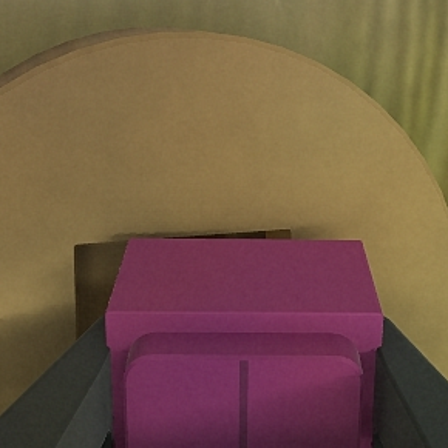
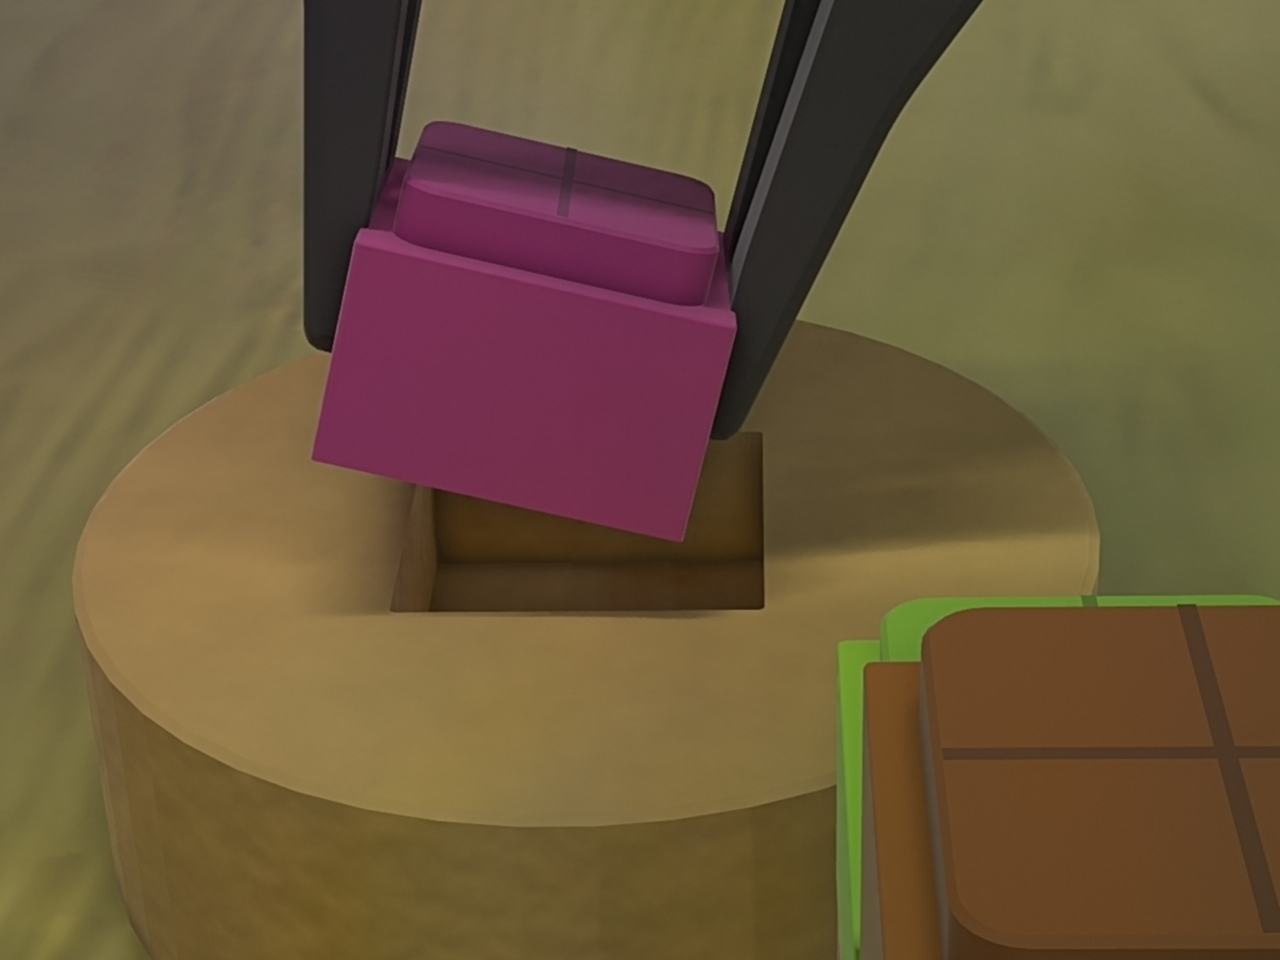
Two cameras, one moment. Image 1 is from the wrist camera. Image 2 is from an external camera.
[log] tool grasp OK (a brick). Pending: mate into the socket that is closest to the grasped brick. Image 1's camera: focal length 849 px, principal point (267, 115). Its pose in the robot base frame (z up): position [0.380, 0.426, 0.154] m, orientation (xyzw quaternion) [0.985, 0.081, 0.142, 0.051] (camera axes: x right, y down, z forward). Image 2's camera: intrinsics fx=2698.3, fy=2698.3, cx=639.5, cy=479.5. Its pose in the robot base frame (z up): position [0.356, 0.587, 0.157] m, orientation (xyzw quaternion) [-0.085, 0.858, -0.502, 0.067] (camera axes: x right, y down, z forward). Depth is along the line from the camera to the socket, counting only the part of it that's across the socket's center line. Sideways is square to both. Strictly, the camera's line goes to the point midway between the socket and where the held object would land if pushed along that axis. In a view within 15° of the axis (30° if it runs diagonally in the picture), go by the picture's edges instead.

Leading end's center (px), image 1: (244, 341)
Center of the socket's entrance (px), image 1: (187, 341)
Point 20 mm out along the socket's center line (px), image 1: (215, 400)
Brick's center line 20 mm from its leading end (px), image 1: (243, 434)
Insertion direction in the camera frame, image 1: [-0.27, -0.12, 0.95]
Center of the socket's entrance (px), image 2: (585, 517)
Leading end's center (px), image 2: (507, 440)
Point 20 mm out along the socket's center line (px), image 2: (576, 320)
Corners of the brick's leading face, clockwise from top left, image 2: (351, 350), (680, 424), (682, 542), (309, 460)
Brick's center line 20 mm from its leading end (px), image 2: (556, 227)
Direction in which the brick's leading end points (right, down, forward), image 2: [-0.23, 0.92, 0.32]
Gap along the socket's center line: 10 mm
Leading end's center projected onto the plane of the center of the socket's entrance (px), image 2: (513, 534)
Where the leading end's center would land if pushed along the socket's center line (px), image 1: (229, 317)

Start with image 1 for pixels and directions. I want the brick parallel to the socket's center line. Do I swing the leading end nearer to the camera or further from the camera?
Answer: Further

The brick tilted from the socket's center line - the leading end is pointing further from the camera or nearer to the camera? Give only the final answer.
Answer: Nearer

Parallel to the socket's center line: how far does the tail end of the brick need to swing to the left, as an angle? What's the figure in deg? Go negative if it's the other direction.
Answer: -18

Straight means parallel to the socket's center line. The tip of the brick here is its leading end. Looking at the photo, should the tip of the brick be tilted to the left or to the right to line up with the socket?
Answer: To the left.

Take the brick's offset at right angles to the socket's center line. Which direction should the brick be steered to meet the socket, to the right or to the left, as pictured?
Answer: It should be steered to the left.

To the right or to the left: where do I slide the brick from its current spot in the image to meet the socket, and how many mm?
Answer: To the left, 7 mm
